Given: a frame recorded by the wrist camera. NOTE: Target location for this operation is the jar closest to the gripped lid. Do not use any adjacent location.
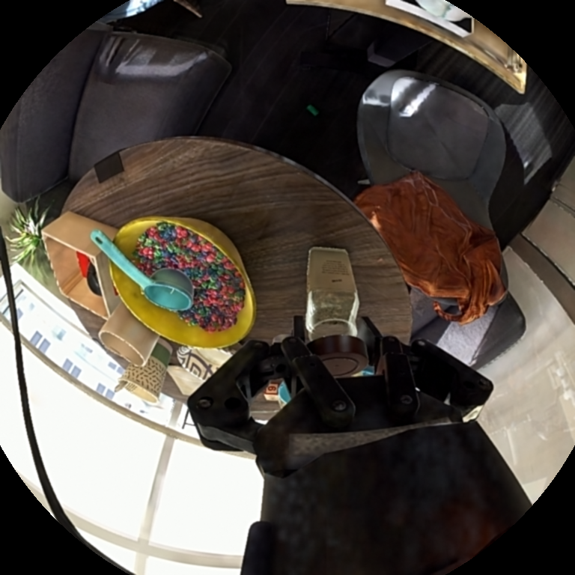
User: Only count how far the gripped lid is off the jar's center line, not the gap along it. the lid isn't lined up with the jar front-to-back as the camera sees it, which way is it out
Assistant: forward, toward the camera
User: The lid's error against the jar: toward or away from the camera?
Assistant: Toward
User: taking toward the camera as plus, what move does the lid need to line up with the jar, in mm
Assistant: -10 mm
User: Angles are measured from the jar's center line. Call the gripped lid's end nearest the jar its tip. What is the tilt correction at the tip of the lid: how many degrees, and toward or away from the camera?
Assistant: 6° away from the camera
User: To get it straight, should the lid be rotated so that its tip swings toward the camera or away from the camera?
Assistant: Away from the camera
